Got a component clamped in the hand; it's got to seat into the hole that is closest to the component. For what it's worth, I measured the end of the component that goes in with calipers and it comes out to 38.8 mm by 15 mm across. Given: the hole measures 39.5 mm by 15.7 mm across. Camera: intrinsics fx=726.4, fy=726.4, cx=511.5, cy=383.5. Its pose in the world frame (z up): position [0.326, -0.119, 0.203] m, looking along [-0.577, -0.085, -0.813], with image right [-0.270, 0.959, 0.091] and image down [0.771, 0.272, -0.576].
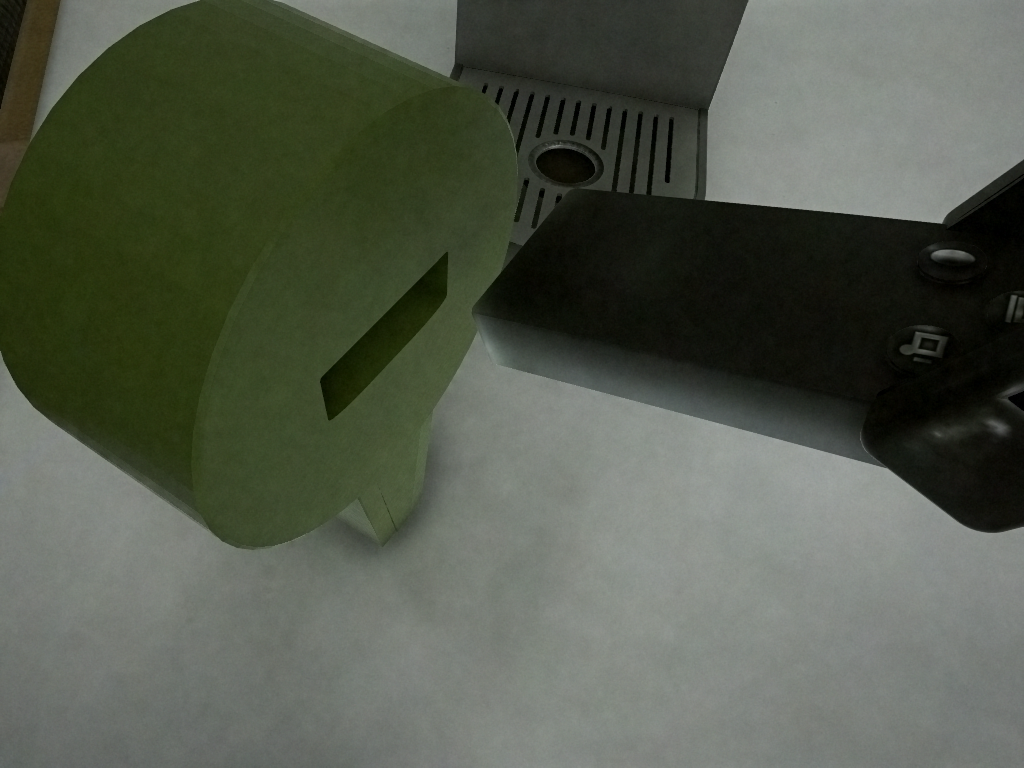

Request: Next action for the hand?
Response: Swing the component's back end 13° toward the bottom of the picture and 17° away from the viewer, pivoting on its leading end. Twist it 3° clockwise, as seen from its back end. Move the component 23.7 mm toward the bottom of the picture and 4.8 mm toward the viewer. Then guide it straight in.
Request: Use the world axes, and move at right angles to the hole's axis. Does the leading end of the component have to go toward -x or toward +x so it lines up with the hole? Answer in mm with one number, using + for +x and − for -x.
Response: +21.0
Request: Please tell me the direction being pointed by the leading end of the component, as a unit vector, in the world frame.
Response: [-0.26, -0.90, -0.36]
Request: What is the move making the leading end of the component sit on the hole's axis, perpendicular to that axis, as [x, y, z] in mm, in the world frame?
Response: [21.0, -6.0, -10.4]
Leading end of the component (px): (531,274)
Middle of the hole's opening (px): (390,335)
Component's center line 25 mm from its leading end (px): (648,296)
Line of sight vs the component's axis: 58°
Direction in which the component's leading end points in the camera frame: [-0.82, -0.23, 0.52]
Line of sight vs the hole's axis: 66°
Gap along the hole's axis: 18.2 mm
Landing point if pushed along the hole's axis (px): (454,235)
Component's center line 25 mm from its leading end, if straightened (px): (644,333)
